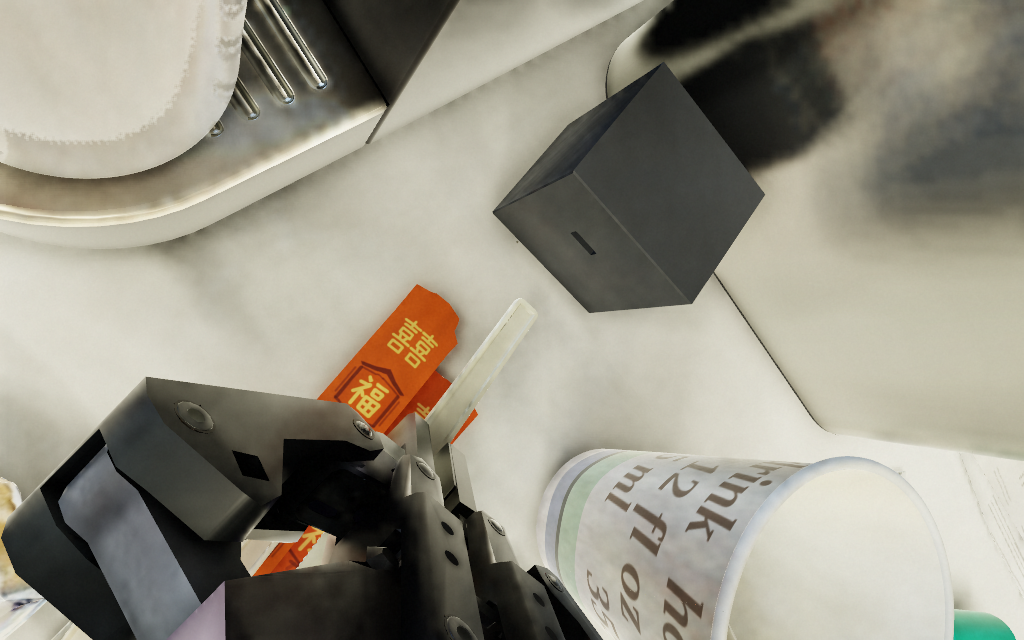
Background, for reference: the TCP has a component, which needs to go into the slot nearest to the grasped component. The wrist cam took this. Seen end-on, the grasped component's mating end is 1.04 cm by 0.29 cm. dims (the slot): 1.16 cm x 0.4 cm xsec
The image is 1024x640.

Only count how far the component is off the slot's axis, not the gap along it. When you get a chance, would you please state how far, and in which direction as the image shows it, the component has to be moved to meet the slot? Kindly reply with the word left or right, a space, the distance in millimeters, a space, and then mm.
right 1.7 mm

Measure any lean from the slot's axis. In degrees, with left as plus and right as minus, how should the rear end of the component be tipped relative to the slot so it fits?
+2°

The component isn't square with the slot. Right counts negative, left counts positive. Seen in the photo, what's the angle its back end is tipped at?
-2°
